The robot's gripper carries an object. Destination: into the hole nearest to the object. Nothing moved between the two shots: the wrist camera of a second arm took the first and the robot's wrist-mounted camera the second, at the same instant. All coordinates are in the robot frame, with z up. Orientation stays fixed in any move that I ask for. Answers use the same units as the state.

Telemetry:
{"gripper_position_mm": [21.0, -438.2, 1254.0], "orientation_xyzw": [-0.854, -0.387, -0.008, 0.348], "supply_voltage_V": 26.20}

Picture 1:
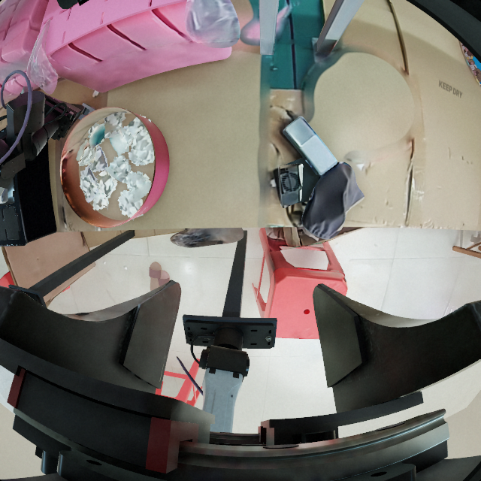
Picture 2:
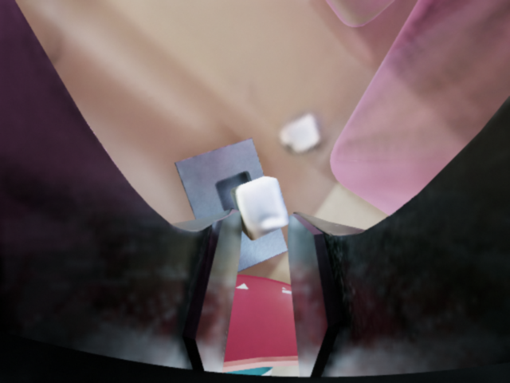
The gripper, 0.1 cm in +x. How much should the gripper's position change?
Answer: [1.0, 0.0, 0.0]
